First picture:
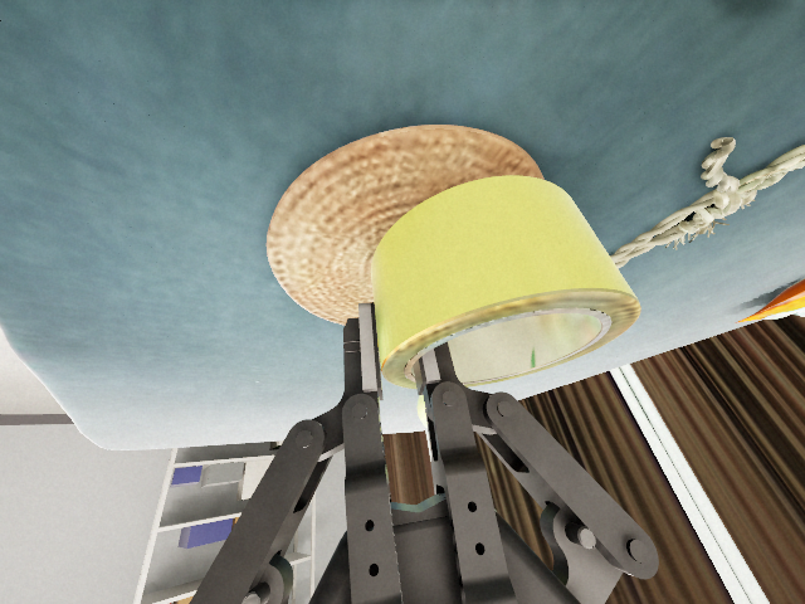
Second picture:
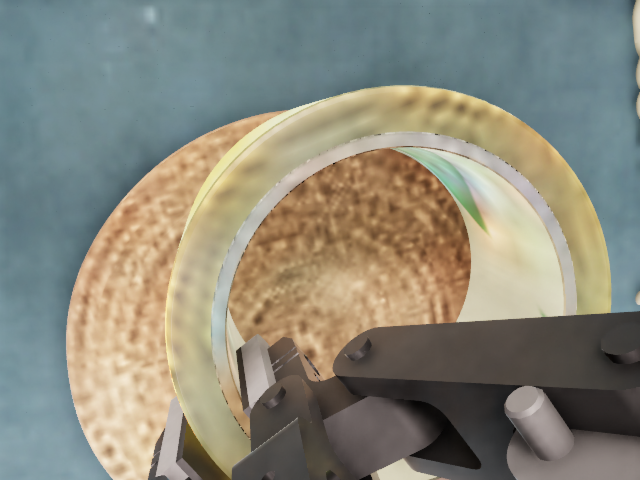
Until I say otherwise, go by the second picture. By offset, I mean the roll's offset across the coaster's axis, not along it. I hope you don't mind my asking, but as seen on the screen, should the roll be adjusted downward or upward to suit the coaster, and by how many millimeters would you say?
Downward, 30 mm
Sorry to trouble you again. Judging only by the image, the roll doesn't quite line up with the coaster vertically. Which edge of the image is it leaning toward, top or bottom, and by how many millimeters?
Top, 30 mm
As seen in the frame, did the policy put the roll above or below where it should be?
Above
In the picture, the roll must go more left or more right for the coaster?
More left
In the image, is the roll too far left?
No
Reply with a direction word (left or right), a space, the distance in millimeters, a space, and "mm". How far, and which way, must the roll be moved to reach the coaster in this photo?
left 8 mm
